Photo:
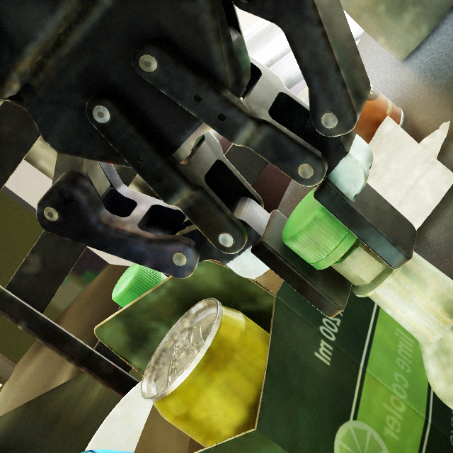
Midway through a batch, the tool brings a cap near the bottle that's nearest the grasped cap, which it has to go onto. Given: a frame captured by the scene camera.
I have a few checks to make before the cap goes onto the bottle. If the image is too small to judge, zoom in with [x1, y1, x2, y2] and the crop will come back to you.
[270, 170, 390, 290]
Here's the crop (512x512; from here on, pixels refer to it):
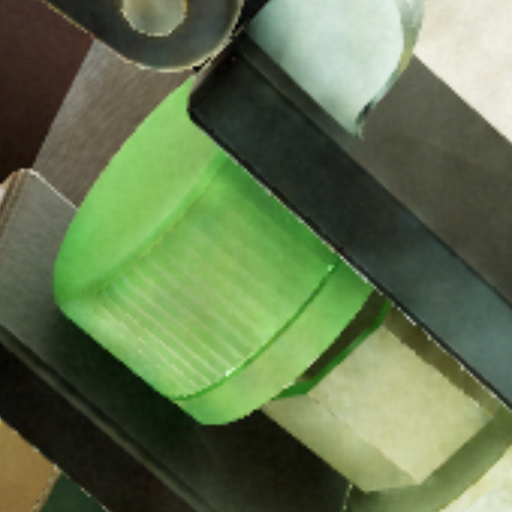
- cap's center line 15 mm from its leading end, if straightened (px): (163, 178)
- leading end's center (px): (304, 292)
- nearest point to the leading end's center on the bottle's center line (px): (309, 275)
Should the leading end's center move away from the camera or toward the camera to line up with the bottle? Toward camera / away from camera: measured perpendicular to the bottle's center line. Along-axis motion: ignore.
away
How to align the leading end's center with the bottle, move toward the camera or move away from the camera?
away
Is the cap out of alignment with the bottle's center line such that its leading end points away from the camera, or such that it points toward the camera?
toward
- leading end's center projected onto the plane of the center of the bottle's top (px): (332, 315)
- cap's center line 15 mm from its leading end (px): (161, 176)
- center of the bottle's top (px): (337, 298)
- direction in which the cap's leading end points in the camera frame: [0.76, 0.60, 0.23]
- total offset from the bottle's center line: 2.0 mm
